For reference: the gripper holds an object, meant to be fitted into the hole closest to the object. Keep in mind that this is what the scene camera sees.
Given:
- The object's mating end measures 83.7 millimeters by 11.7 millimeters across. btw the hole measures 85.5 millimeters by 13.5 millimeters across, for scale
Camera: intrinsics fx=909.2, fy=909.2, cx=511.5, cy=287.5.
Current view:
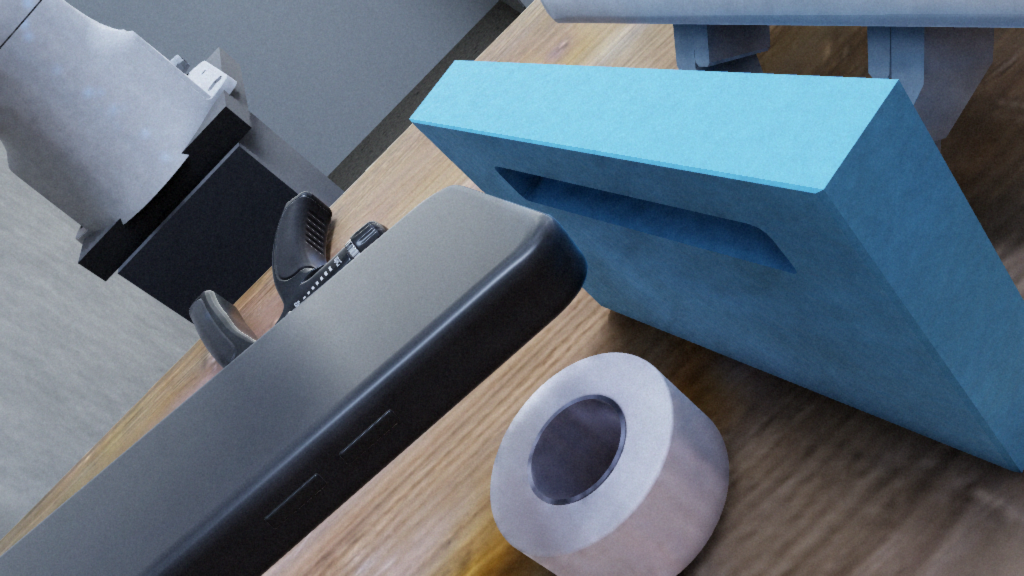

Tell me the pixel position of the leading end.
(513, 214)
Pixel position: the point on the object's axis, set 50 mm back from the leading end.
(316, 383)
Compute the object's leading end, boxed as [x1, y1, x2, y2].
[454, 179, 598, 265]
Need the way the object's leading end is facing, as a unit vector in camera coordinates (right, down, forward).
[0.75, -0.65, 0.10]
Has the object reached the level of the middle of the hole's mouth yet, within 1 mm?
No
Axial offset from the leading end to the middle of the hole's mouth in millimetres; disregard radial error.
14.0 mm
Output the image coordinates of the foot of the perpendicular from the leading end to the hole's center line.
(578, 265)
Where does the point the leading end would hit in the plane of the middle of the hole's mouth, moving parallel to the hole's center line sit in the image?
(555, 159)
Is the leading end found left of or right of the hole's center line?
Left
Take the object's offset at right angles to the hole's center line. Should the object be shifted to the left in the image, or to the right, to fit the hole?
It should be shifted to the right.
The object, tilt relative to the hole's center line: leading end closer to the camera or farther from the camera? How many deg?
Closer, 3°
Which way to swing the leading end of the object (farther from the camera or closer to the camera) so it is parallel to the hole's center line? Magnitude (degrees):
Farther, 3°
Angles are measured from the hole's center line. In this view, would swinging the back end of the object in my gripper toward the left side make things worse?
Yes
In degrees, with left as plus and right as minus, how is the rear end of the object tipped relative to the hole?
+13°
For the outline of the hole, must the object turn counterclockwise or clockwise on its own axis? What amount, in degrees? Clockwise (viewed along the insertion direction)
Clockwise, 13°
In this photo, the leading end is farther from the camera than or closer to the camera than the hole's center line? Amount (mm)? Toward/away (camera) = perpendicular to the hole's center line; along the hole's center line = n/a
Closer, 2.7 mm
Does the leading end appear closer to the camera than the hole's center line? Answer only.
Yes
